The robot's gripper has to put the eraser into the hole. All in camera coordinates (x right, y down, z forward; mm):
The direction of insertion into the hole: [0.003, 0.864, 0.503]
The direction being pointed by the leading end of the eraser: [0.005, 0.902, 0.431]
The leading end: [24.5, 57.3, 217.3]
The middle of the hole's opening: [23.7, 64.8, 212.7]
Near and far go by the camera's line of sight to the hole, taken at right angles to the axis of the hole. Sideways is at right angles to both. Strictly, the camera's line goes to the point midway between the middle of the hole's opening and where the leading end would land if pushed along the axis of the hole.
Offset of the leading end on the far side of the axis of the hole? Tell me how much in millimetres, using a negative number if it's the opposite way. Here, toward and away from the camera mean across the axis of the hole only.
7.8
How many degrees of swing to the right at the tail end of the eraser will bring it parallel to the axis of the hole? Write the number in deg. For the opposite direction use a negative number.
0.8
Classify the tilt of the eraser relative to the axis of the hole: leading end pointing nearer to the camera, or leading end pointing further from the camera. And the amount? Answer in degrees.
nearer, 4.6°
